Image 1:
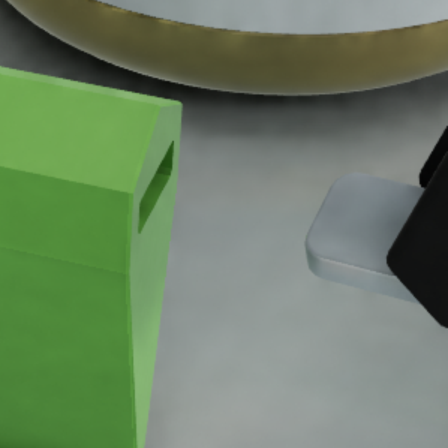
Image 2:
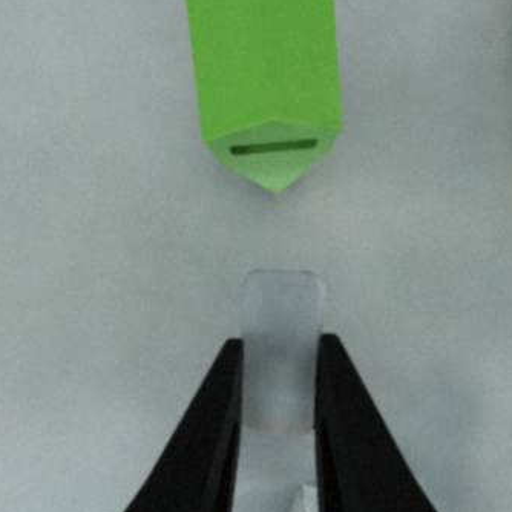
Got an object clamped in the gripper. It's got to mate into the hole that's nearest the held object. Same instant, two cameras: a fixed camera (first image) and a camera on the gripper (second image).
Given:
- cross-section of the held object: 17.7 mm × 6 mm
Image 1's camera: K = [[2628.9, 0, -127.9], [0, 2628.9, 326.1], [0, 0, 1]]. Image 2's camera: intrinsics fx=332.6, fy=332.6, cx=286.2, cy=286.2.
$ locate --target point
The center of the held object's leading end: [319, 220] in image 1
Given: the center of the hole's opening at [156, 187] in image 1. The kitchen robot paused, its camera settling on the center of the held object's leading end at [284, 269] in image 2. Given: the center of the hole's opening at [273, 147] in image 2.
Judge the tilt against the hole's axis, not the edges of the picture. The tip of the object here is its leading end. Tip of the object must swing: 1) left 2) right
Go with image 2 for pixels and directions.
1

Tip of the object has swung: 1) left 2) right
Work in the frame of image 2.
2
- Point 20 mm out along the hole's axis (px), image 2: [282, 242]
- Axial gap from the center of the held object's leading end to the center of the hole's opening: 0.0259 m
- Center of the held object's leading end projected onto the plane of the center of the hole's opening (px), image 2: [273, 147]
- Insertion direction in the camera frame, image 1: [-0.93, -0.21, 0.30]
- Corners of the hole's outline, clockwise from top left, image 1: [174, 138], [171, 173], [137, 237], [139, 202]

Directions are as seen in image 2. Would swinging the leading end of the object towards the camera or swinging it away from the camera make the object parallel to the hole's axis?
Towards

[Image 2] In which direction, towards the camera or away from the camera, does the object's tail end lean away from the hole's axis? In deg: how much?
Towards, 3°

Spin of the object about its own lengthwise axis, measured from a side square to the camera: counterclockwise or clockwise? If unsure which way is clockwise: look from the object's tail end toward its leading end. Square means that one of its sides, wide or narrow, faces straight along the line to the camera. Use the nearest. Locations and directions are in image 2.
Counterclockwise
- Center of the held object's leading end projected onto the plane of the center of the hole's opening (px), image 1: [156, 186]
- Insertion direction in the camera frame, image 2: [-0.09, -0.99, -0.12]

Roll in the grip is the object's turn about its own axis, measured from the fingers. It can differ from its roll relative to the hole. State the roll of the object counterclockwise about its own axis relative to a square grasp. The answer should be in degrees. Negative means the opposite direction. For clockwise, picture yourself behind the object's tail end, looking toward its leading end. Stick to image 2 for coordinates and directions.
18
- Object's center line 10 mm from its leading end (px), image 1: [381, 235]
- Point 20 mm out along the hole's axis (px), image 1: [281, 213]

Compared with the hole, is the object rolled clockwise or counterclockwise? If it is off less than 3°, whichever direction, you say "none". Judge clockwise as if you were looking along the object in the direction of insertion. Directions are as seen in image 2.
Counterclockwise
